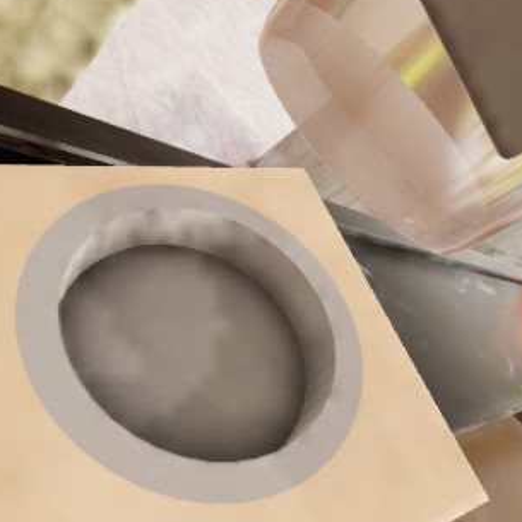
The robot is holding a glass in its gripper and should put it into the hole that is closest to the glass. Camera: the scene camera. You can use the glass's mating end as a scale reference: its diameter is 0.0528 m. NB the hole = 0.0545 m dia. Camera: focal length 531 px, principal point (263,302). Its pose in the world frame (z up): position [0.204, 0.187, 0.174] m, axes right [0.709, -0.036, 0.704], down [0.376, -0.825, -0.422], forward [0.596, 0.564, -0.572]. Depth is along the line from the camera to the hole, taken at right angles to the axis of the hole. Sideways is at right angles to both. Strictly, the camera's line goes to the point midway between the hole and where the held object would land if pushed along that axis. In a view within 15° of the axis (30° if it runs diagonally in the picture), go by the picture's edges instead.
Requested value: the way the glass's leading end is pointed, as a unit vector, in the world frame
[0.09, -0.09, -0.99]
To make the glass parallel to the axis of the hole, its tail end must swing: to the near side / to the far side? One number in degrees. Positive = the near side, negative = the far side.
12
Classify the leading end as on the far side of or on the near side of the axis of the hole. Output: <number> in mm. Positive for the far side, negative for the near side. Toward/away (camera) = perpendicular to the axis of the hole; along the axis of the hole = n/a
26
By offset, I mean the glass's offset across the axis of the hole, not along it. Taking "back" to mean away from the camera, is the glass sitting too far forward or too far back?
too far back
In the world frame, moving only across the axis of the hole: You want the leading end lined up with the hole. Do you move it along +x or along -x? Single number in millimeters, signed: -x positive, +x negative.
15
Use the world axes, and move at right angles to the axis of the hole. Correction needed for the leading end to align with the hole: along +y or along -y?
-y
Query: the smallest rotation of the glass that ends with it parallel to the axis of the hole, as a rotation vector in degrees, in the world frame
[5, -15, 2]
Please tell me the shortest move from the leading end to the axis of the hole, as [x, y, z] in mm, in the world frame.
[-15.2, -20.7, -5.6]
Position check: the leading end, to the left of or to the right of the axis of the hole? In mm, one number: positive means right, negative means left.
4
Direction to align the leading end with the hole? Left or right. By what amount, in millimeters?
Left, 4 mm
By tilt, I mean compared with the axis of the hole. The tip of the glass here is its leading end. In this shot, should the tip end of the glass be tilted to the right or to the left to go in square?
It should be tilted to the right.
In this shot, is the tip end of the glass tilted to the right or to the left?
It's tilted to the left.
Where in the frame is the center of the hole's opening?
(211,318)
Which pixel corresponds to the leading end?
(366,140)
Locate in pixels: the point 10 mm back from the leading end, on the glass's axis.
(411,98)
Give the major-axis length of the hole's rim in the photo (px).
293 px
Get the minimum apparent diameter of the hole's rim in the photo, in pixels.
235 px
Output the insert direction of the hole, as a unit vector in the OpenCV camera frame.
[-0.41, 0.53, 0.74]
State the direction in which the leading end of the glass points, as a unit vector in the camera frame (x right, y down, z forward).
[-0.63, 0.53, 0.57]
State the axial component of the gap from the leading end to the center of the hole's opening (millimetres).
34 mm
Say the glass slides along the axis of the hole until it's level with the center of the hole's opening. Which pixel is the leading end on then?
(281,254)
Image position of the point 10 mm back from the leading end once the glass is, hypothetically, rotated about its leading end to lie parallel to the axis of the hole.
(400,94)
